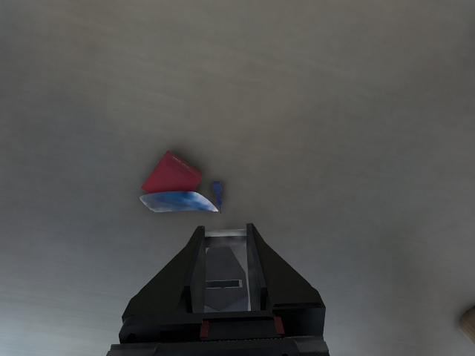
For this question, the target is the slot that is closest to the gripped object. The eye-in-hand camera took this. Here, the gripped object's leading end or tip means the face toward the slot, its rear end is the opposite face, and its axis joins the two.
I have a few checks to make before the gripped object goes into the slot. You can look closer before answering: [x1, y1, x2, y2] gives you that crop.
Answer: [160, 180, 280, 300]
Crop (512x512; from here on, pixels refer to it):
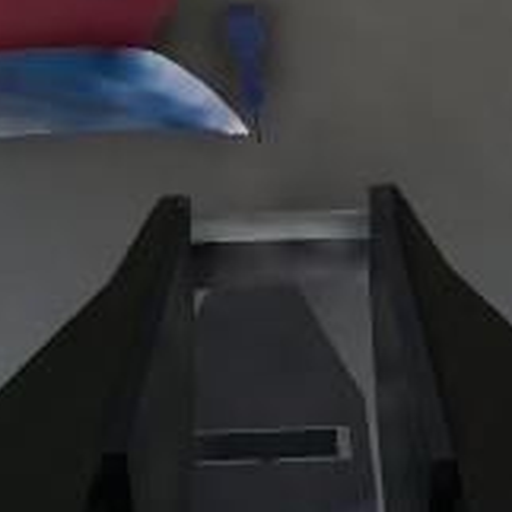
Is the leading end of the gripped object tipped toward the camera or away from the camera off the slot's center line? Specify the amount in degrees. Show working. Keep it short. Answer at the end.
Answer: If it were straight, the gripped object would be seen about 55° from end-on
It's seen about 41° from end-on
Its rear end leans 55 - 41 = 14° toward the camera, so its leading end points away from the camera
=> Away, 14 degrees
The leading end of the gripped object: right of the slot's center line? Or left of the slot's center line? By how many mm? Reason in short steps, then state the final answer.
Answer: Leading end at [285, 272], slot at [253, 445]
Gap along the axis ≈ 41.0 mm
Pushed straight in, it lands at [286, 464]
Its miss has a component of 33.0 px right
Scale that way ≈ 5.52 px/mm
Offset = 33.0 / 5.52 = 6.0 mm
=> Right, 6.0 mm
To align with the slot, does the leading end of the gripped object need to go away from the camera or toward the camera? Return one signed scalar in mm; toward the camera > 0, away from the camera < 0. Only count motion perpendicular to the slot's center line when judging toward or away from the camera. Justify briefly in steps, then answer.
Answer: Leading end at [285, 272], slot at [253, 445]
Gap along the axis ≈ 41.0 mm
Pushed straight in, it lands at [286, 464]
Its miss has a component of 19.7 px toward the camera
Scale that way ≈ 4.14 px/mm
Offset = 19.7 / 4.14 = 4.8 mm
=> -4.8
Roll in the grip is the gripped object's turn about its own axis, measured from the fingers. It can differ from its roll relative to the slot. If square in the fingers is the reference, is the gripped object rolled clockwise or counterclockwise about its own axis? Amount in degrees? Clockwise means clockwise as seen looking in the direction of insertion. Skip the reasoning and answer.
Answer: 0 degrees
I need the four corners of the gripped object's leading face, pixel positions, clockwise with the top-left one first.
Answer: [195, 261], [374, 256], [377, 284], [194, 289]
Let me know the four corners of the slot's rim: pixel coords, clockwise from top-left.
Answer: [169, 435], [336, 428], [339, 456], [166, 463]
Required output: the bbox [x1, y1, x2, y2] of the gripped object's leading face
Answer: [194, 256, 377, 289]
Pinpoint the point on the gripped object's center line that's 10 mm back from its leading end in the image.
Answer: [284, 230]
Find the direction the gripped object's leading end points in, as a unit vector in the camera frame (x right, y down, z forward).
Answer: [-0.01, 0.82, 0.57]
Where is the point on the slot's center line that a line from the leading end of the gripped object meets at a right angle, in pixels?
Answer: [249, 257]
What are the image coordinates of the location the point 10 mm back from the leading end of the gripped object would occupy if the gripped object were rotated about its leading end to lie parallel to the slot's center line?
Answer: [285, 221]
